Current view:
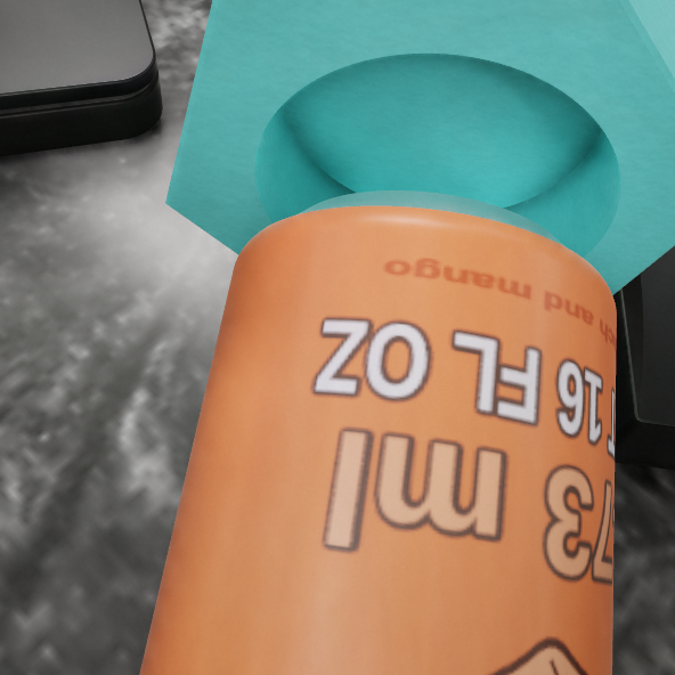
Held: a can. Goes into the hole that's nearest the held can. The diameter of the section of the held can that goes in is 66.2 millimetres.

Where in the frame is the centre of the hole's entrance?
(433, 200)

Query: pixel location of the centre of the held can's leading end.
(427, 254)

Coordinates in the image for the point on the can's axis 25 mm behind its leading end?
(410, 389)

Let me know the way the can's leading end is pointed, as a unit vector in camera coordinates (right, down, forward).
[0.13, -0.91, 0.39]

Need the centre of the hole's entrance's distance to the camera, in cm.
13.7 cm

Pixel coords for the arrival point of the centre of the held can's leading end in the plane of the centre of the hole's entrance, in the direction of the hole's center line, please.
(431, 212)

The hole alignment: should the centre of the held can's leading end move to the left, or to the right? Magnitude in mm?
0 mm

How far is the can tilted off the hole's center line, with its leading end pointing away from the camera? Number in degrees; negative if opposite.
-14

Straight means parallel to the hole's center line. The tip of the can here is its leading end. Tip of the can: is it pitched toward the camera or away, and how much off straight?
Toward, 14°

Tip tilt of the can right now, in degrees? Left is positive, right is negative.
-2°

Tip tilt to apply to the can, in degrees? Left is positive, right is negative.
+2°
